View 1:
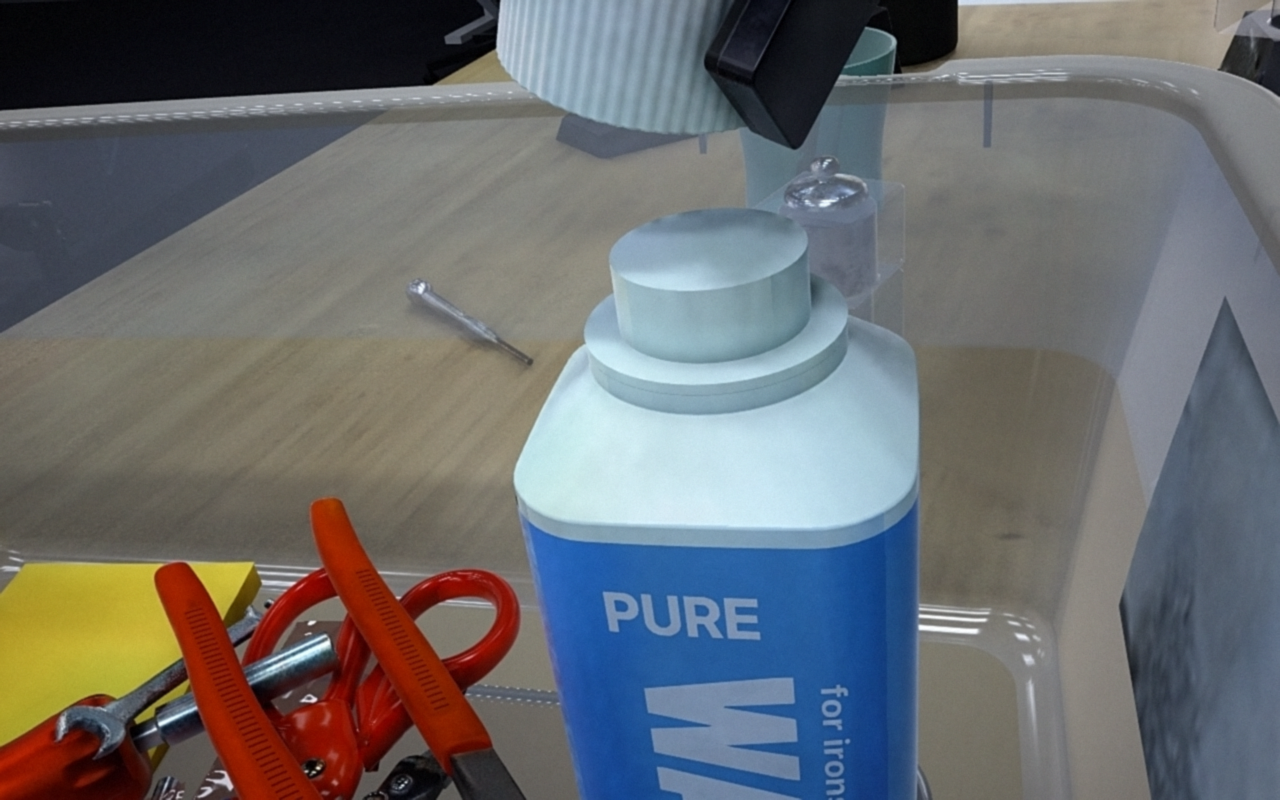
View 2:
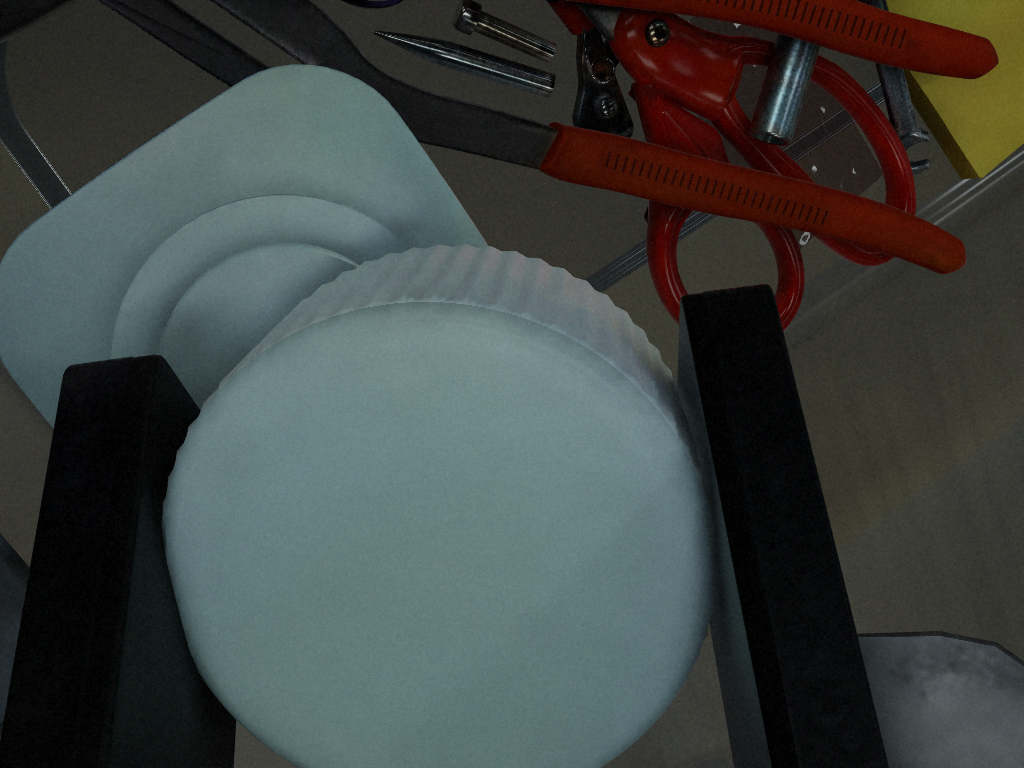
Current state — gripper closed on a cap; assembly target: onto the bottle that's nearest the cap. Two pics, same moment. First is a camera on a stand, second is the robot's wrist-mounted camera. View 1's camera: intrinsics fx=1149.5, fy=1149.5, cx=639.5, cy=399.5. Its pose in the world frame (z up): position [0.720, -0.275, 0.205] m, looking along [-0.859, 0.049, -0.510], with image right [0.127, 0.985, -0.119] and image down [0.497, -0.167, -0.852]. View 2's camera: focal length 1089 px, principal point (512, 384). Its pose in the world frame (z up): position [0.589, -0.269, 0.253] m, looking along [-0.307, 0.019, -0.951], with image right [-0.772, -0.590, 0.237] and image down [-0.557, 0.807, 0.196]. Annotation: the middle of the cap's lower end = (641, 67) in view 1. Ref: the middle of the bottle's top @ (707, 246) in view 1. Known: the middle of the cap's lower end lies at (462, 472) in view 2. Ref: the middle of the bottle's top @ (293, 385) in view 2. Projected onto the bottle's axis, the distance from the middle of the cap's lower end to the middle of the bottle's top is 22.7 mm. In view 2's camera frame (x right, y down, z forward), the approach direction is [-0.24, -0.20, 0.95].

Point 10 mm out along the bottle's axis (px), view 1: (701, 178)
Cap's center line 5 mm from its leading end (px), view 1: (647, 33)
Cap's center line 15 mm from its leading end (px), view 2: (442, 545)
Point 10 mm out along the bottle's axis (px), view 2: (298, 405)
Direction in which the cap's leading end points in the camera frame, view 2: [0.05, -0.29, 0.96]
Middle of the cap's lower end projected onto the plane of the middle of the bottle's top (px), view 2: (421, 414)
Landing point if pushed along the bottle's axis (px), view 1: (659, 218)
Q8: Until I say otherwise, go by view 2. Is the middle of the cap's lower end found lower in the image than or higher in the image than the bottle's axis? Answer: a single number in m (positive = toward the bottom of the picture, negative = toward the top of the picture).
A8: +0.004
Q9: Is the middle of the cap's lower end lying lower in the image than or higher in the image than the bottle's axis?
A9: Lower
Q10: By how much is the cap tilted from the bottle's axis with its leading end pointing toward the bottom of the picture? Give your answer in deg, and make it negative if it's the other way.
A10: -5
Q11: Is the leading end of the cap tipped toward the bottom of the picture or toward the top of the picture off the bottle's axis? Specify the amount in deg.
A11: 5° up
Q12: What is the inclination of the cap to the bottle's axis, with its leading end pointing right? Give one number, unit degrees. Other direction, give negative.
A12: +17
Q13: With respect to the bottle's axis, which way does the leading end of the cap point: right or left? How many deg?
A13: 17° right
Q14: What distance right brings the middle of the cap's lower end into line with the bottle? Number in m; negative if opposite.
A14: -0.013
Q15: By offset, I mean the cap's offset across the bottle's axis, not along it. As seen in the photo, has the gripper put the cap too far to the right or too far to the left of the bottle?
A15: It has put it too far to the right.
